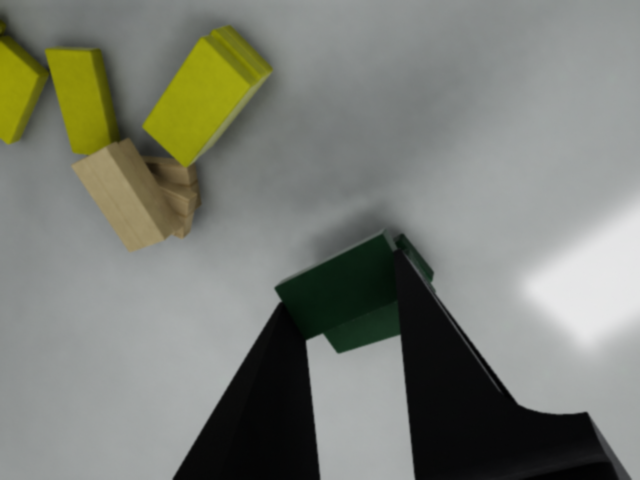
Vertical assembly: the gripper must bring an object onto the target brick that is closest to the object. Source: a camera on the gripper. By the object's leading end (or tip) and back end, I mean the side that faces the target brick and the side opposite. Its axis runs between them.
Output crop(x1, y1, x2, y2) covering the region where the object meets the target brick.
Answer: crop(170, 100, 460, 390)
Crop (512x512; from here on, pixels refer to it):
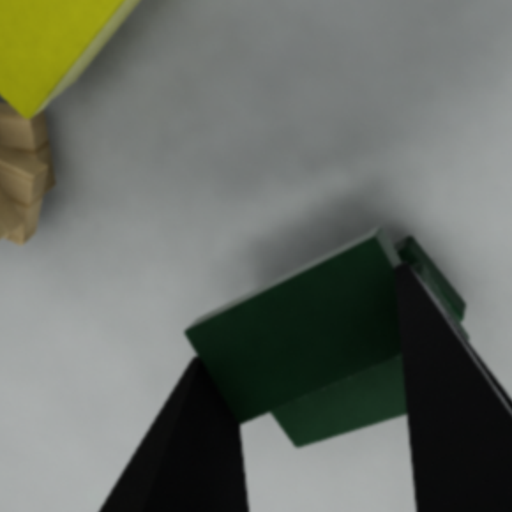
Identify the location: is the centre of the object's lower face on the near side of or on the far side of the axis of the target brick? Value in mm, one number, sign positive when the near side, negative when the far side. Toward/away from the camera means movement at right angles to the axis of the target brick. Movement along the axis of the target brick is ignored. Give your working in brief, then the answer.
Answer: Leading end at (312, 322), target brick at (351, 387)
Gap along the axis ≈ 6.6 mm
Pushed straight on, it lands at (320, 304)
Its miss has a component of 65.6 px to the near side
Scale that way ≈ 3.95 px/mm
Offset = 65.6 / 3.95 = 16.6 mm
Answer: 16.6
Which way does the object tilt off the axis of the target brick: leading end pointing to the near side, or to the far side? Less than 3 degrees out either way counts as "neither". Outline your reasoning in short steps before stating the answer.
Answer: Leading end at (312, 322)
10 mm back along its center line: (298, 343)
If it were straight, that would be at (298, 353)
The difference has a component of 9.0 px to the near side
At about 4.36 px/mm, that's 9.0 / 4.36 = 2.1 mm
Its back end leans asin(2.1 / 10) = 12° that way, so its leading end points to the far side
Answer: far side
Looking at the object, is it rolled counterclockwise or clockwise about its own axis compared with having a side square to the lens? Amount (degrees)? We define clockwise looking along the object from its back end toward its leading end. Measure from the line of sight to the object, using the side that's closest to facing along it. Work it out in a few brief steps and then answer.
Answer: Across its leading end, its midline runs from (284, 274) to (339, 370)
Square to the camera, that would run from (265, 291) to (359, 354)
So it's rolled about 29° clockwise
Answer: clockwise, 29 degrees
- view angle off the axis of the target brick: 40 degrees
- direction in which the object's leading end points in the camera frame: [0.29, -0.29, 0.91]
